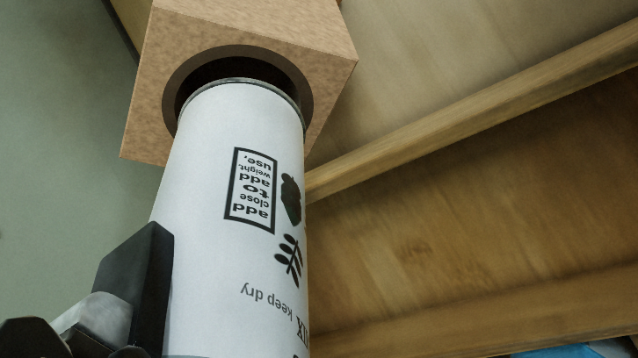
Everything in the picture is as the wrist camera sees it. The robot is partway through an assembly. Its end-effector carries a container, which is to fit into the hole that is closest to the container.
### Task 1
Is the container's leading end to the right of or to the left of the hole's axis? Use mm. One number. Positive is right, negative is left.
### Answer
1
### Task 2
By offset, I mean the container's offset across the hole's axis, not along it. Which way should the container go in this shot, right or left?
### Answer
It should go left.
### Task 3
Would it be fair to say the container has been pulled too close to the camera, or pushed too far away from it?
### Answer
pulled
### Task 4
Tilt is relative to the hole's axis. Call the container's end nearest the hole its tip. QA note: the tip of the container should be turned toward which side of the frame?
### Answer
Left
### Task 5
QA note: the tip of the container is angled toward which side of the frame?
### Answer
Right
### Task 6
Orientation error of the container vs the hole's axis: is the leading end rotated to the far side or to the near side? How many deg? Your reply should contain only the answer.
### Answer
Far side, 1°
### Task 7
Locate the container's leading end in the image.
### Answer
(241,131)
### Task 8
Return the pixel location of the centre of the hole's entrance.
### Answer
(237,110)
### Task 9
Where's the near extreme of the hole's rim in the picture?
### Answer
(236,56)
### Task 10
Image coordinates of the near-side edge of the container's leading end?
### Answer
(240,76)
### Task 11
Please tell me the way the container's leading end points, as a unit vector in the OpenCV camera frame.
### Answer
[0.10, -0.57, 0.82]
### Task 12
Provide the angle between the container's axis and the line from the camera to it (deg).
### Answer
38°
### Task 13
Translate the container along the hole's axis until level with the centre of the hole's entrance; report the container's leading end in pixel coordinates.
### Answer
(240,97)
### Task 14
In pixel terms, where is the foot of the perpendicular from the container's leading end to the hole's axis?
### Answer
(237,144)
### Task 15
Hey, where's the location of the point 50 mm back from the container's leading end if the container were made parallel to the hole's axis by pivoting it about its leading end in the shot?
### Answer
(242,229)
